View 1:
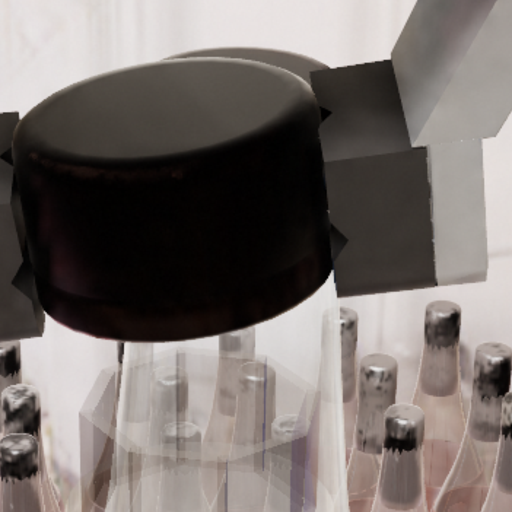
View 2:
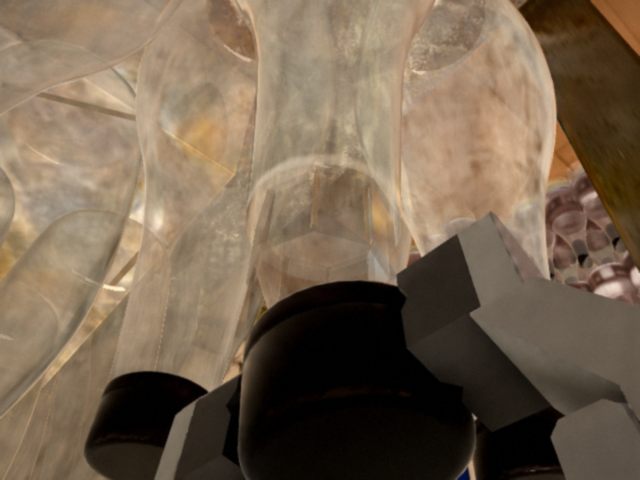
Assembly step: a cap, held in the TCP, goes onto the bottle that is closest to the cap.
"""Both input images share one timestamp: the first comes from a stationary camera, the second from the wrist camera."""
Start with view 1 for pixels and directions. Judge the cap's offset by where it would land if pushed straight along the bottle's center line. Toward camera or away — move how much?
4.5 mm toward the camera.
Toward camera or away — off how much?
4.5 mm away from the camera.
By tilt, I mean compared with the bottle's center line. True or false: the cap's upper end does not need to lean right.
false
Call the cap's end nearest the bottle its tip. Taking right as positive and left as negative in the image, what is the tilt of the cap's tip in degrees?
7°
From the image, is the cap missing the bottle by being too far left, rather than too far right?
Yes
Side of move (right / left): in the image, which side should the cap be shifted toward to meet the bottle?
Right
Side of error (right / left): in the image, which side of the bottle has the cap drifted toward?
Left
